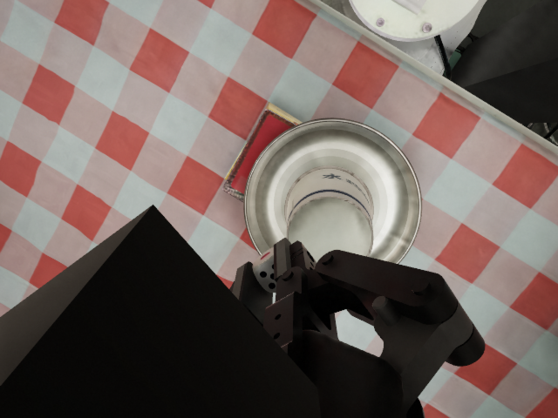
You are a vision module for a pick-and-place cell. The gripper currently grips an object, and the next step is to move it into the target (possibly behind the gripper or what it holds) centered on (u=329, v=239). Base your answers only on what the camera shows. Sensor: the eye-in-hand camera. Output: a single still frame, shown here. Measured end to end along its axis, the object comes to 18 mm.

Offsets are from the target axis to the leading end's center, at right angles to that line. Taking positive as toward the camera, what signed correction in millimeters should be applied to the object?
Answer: +9.9 mm

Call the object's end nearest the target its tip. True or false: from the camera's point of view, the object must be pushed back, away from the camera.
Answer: False

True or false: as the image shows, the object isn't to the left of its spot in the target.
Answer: False

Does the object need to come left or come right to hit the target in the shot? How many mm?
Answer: Right, 26.9 mm

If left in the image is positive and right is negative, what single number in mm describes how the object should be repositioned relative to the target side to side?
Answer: -26.9 mm

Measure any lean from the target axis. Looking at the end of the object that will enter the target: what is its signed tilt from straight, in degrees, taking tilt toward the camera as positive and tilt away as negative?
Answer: 3.2°

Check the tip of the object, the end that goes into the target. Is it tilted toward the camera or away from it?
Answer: Toward the camera
